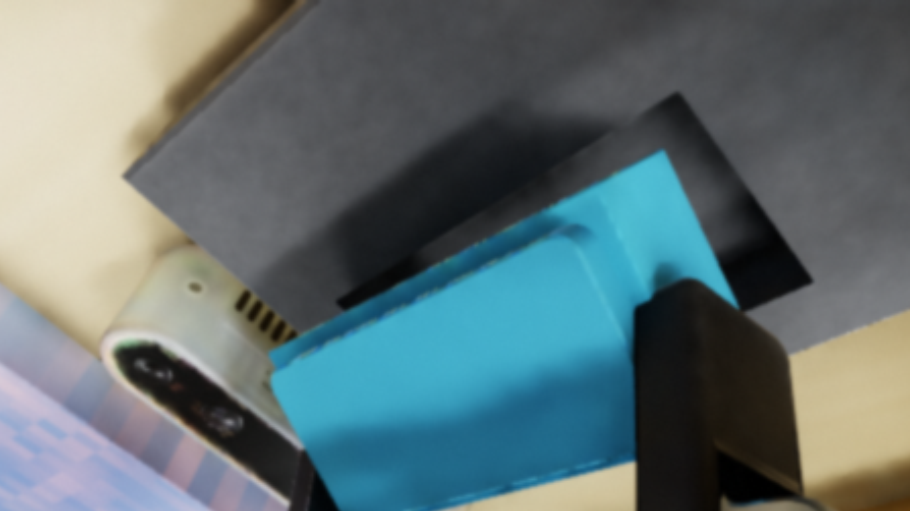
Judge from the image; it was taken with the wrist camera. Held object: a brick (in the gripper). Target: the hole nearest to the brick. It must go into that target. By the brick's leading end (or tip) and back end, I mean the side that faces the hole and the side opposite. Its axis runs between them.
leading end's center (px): (529,337)
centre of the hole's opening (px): (555,292)
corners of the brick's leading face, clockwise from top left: (347,310), (663,147), (770,373), (435,472)
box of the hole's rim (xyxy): [334, 90, 814, 428]
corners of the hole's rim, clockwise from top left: (334,301), (678,90), (814,282), (472,428)
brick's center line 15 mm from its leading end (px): (475,377)
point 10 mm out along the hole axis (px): (545,334)
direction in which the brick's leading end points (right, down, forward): [0.53, -0.39, 0.76]
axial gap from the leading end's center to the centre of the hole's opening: 12.3 mm
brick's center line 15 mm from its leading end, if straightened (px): (511,410)
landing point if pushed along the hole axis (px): (543,285)

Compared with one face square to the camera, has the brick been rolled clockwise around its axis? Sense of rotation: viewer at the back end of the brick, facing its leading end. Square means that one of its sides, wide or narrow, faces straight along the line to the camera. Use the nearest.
yes

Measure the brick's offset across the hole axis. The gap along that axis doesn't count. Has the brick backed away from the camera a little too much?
No

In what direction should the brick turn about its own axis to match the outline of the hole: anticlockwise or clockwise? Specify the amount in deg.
1 degree anticlockwise

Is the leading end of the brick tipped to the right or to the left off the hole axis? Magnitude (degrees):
23 degrees right

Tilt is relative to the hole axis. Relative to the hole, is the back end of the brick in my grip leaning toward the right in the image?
No

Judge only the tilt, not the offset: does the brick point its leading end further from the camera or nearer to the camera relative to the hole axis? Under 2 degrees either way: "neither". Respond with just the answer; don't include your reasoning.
further

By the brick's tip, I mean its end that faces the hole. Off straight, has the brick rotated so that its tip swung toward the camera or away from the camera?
Away from the camera

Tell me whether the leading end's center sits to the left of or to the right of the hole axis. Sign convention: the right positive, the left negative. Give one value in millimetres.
-2.1
